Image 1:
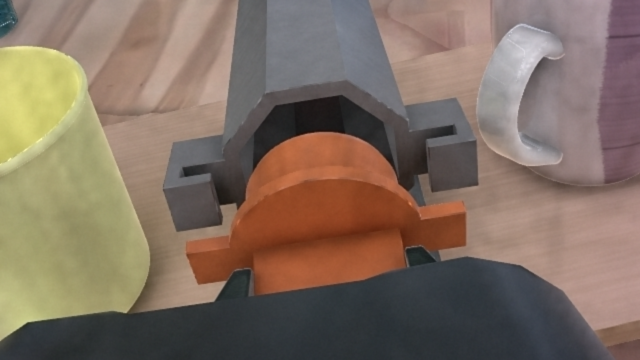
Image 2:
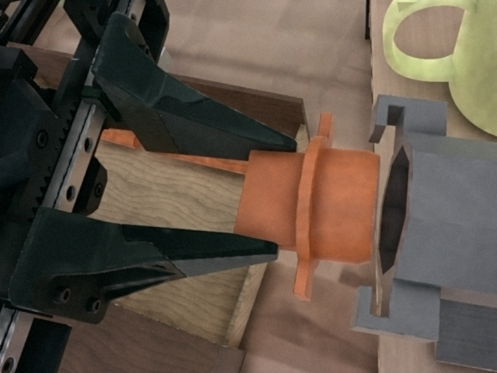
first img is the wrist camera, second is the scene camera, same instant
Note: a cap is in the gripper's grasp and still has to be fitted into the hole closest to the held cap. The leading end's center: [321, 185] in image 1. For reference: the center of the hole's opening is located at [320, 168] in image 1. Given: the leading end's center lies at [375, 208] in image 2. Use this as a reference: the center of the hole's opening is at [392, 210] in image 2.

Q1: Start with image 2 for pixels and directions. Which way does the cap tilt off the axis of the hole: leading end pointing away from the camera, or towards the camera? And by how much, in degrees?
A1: 10 deg towards
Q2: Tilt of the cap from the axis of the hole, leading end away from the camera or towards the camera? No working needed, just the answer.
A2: Towards
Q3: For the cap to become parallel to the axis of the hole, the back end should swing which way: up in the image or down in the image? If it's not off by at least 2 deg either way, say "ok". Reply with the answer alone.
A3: Up
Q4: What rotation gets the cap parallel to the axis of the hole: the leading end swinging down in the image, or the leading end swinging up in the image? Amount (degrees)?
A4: 3 deg down
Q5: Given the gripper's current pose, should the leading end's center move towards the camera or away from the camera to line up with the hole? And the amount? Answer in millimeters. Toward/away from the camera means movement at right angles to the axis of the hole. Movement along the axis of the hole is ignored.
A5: 2 mm towards
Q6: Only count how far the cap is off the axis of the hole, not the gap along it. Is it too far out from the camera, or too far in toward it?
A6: Too far out from the camera, 2 mm.
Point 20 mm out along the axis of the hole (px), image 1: [325, 212]
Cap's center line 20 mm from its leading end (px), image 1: [327, 243]
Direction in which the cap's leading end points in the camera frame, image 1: [-0.07, -0.68, 0.73]
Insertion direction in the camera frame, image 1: [-0.06, -0.54, 0.84]
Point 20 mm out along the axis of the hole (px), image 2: [331, 201]
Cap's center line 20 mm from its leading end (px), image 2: [315, 203]
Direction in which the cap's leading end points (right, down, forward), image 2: [0.95, 0.08, -0.30]
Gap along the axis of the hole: 5 mm
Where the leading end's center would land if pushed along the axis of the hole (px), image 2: [391, 211]
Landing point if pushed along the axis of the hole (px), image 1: [320, 174]
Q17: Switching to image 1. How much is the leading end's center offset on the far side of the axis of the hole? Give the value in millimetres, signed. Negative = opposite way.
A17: 2
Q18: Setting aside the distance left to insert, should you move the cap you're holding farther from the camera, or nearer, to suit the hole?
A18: Nearer
